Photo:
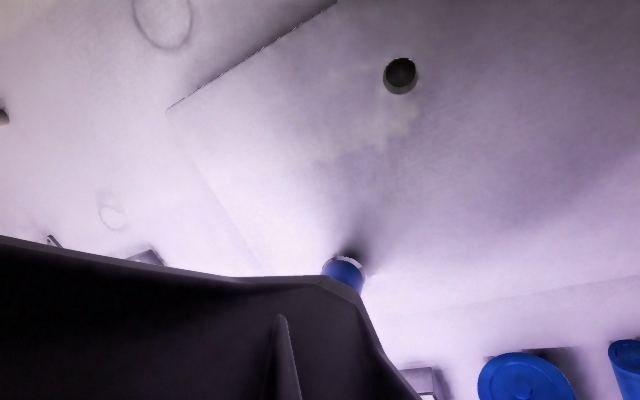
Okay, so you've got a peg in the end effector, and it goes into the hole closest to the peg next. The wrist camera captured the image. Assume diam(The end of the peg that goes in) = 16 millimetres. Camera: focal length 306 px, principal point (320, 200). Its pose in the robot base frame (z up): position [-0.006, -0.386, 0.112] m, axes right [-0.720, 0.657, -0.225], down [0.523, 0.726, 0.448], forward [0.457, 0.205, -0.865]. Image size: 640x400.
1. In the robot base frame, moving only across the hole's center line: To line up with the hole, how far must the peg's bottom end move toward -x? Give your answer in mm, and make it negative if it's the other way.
-1.4
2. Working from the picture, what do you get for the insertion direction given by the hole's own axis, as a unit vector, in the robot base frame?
[0.00, 0.00, -1.00]
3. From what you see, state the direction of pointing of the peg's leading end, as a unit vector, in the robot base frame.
[0.17, 0.22, -0.96]
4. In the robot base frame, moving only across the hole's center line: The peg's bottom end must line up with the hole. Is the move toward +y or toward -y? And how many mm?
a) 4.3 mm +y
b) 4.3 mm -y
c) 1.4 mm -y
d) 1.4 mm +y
d
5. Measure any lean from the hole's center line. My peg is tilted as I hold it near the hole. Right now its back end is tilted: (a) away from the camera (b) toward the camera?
b
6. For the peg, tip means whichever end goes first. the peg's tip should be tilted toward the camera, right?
yes
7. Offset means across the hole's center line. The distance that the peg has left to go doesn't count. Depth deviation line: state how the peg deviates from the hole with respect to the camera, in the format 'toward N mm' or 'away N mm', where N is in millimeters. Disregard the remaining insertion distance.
toward 1.9 mm
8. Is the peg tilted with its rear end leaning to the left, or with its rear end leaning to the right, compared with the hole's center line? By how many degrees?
Left, 4°
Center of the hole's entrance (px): (343, 274)
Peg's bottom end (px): (341, 280)
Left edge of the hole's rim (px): (322, 269)
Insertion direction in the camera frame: [0.22, -0.45, 0.87]
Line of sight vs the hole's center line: 41°
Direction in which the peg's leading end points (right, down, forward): [0.24, -0.18, 0.95]
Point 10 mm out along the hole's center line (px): (339, 293)
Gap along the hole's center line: 5.3 mm
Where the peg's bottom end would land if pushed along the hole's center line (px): (343, 270)
